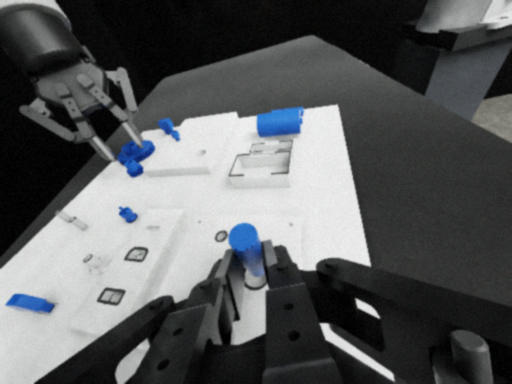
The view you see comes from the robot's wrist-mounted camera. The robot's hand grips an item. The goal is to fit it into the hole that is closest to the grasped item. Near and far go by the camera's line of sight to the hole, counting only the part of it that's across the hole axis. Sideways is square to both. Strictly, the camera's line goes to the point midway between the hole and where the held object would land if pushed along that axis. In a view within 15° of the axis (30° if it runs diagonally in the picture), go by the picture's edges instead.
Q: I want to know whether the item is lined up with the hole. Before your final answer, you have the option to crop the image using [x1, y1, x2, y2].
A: [200, 170, 320, 290]
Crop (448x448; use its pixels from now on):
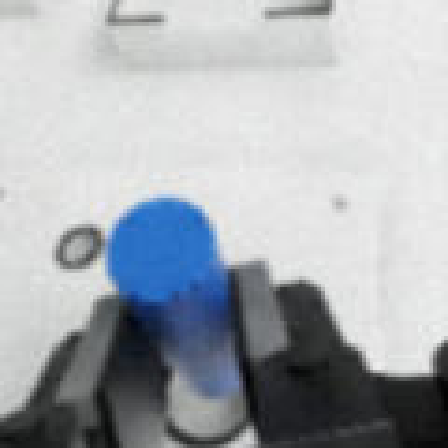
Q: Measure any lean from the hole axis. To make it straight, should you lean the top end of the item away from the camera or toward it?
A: away
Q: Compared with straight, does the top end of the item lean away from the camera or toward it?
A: toward
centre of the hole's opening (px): (208, 392)
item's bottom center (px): (215, 356)
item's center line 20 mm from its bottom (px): (196, 319)
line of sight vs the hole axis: 25°
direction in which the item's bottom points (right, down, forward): [0.17, 0.60, 0.78]
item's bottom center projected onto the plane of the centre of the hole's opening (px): (225, 376)
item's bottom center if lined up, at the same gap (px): (197, 373)
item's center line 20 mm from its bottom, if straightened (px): (190, 306)
